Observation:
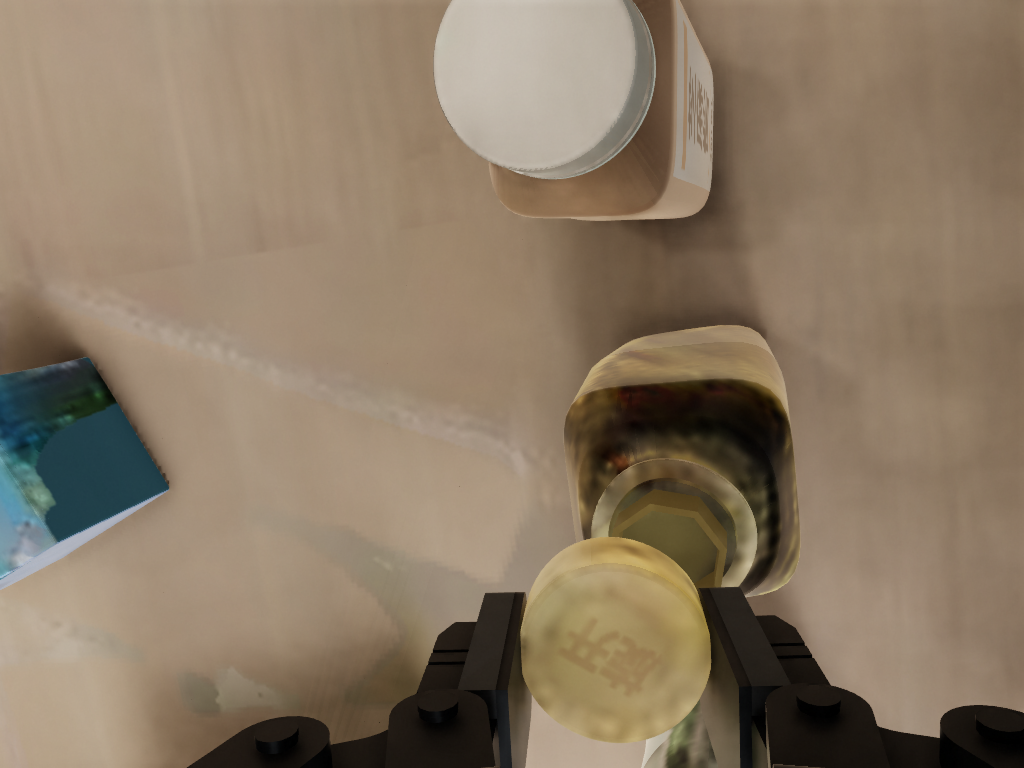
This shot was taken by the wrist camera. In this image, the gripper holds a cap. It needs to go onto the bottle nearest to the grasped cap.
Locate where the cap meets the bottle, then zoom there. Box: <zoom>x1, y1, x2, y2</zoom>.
<zoom>440, 418, 790, 768</zoom>
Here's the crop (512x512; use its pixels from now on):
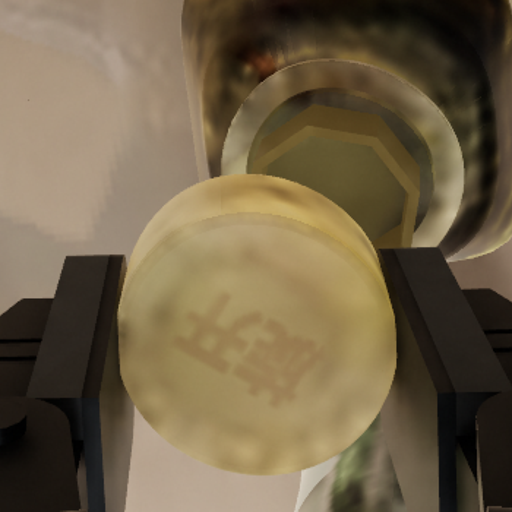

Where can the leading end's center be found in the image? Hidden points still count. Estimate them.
(253, 296)

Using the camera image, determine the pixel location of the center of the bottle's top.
(330, 209)

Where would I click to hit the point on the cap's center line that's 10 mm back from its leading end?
(258, 327)

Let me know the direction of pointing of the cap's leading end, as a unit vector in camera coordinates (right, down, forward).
[0.06, -0.07, 1.00]

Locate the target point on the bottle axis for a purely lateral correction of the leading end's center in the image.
(310, 319)

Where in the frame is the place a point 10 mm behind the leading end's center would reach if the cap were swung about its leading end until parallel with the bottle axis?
(241, 335)

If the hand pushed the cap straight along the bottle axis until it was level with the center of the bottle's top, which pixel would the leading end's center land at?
(283, 190)

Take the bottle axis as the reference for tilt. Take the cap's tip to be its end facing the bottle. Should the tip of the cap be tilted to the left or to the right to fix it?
The tip should be tilted to the right.

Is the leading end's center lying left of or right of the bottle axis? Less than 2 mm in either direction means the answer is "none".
Left

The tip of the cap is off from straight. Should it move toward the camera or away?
toward

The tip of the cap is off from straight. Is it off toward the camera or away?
away

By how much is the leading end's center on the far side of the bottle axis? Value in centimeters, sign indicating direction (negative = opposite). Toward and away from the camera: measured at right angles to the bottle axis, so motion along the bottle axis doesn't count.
-0.1
